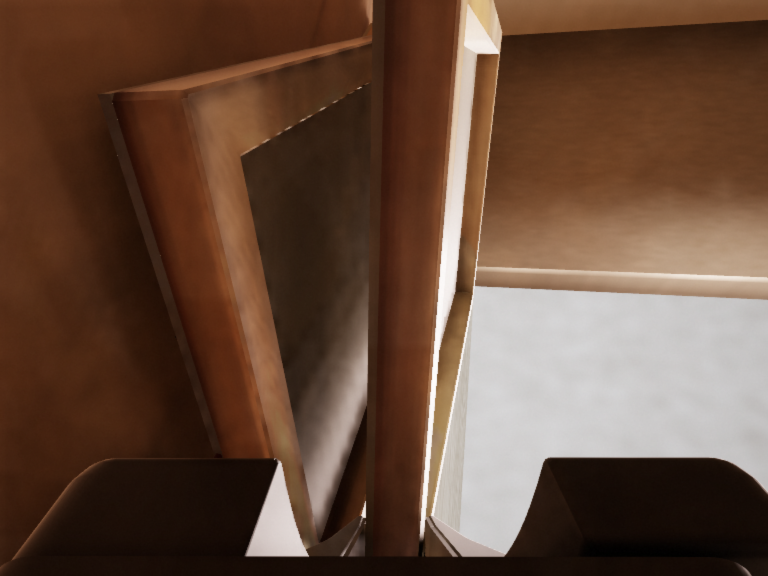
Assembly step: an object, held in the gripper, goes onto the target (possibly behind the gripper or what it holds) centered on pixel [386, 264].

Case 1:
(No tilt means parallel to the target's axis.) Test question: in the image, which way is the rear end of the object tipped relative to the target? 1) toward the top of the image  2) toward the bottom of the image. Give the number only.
2

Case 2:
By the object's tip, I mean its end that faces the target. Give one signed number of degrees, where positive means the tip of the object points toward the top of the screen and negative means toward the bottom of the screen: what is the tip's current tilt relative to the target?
4
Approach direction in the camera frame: [-0.98, -0.05, 0.21]

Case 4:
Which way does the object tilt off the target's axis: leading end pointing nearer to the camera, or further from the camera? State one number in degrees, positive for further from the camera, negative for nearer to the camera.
0

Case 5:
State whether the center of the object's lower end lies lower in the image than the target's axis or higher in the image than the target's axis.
Higher

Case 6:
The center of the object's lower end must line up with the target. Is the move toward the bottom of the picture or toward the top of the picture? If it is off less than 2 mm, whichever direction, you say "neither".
Down

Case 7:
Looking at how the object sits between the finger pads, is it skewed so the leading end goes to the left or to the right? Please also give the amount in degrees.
76° left
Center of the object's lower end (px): (437, 247)

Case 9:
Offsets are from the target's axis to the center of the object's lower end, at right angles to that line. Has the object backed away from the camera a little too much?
Yes

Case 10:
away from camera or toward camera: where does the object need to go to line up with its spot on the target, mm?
toward camera, 10.8 mm
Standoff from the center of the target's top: 19.3 mm

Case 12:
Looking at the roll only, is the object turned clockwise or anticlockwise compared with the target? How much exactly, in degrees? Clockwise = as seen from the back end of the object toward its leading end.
6° clockwise
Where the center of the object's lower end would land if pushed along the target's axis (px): (392, 245)
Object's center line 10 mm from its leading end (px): (461, 249)
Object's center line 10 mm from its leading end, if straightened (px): (461, 247)

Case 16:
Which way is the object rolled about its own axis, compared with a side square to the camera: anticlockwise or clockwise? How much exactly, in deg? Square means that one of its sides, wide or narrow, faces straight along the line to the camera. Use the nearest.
19° anticlockwise
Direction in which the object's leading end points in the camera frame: [-0.97, -0.12, 0.21]
